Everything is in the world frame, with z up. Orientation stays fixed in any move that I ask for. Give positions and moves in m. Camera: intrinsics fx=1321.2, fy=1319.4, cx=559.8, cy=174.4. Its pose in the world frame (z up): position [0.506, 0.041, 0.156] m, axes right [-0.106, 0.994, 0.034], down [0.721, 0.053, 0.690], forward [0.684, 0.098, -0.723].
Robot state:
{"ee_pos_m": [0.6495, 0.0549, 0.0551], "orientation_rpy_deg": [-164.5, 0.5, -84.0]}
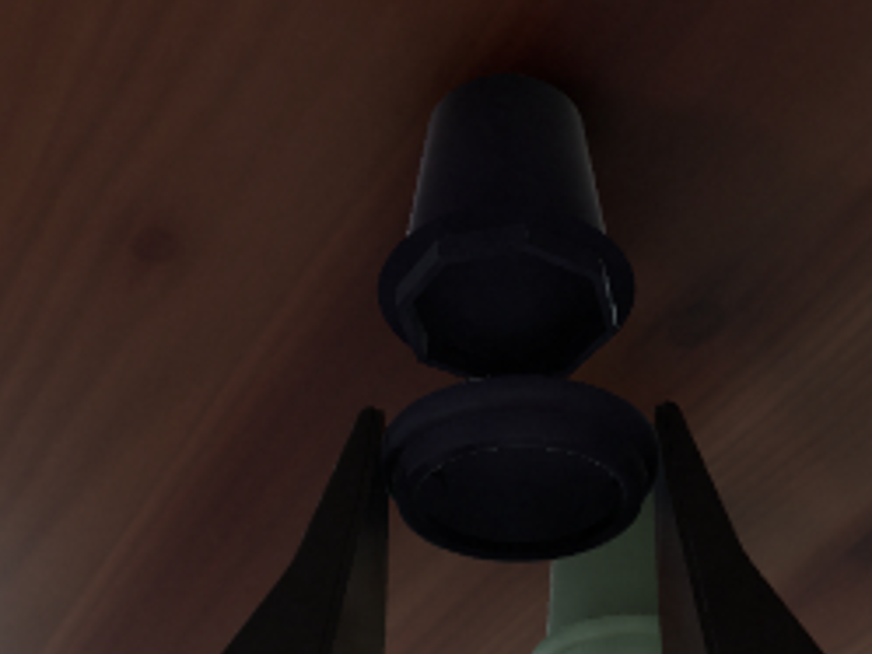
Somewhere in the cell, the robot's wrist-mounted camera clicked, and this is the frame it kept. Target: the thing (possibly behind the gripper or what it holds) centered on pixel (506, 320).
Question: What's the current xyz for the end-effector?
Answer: [0.6495, 0.0549, 0.0551]
